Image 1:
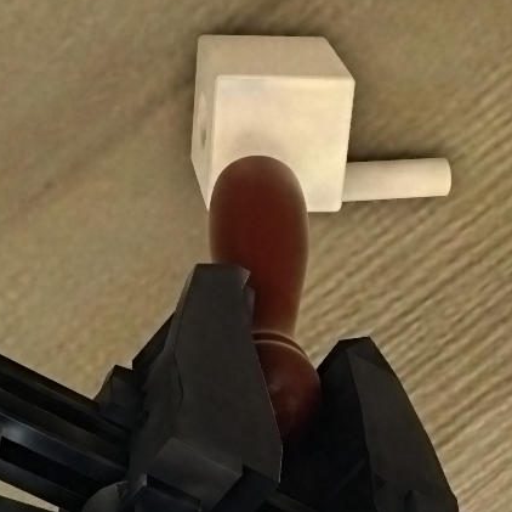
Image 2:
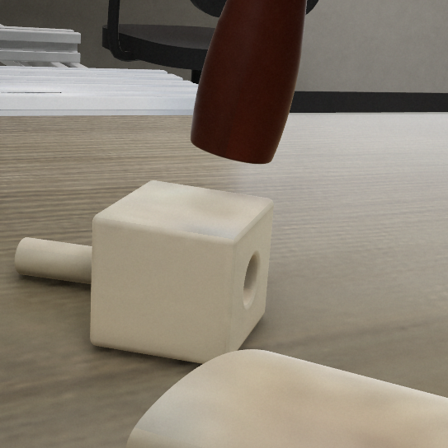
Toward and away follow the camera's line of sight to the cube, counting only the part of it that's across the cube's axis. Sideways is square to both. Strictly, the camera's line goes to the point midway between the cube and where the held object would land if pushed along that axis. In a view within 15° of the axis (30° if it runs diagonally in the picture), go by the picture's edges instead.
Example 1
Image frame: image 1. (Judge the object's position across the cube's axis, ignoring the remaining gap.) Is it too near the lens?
No
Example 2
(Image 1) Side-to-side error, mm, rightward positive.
-7.9 mm
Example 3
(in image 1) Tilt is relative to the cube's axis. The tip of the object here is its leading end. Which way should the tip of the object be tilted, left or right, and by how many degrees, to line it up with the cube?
Left, 10 degrees
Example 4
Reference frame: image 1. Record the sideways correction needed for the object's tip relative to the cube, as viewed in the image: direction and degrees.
Left, 10°
